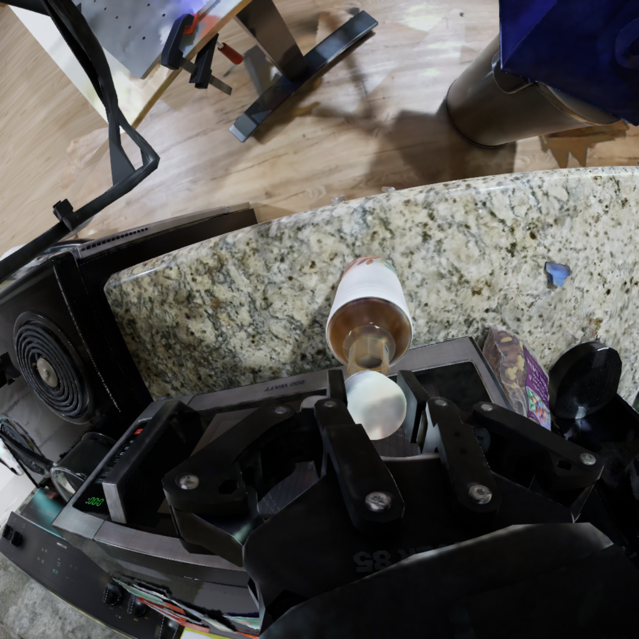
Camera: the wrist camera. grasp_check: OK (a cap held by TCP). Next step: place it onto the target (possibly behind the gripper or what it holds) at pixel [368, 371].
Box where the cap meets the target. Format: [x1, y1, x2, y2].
[270, 300, 430, 460]
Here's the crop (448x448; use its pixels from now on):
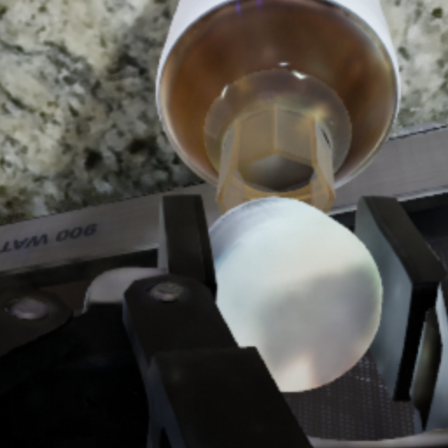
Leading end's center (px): [272, 277]
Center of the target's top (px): [275, 199]
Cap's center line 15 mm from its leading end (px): [285, 299]
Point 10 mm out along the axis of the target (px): [275, 225]
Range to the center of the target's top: 19.8 cm
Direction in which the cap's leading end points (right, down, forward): [-0.01, -0.02, 1.00]
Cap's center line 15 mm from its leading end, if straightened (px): [270, 328]
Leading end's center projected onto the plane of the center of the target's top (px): [273, 198]
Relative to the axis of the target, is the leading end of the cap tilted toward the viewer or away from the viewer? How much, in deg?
Away, 21.6 degrees
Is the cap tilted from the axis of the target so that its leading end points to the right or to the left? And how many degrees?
Left, 9.0 degrees
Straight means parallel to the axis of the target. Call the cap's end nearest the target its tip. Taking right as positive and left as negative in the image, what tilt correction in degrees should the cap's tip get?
9.0°
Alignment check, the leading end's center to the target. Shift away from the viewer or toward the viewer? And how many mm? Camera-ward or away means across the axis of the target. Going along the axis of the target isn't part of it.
Away, 0.3 mm
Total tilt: 23.3 degrees
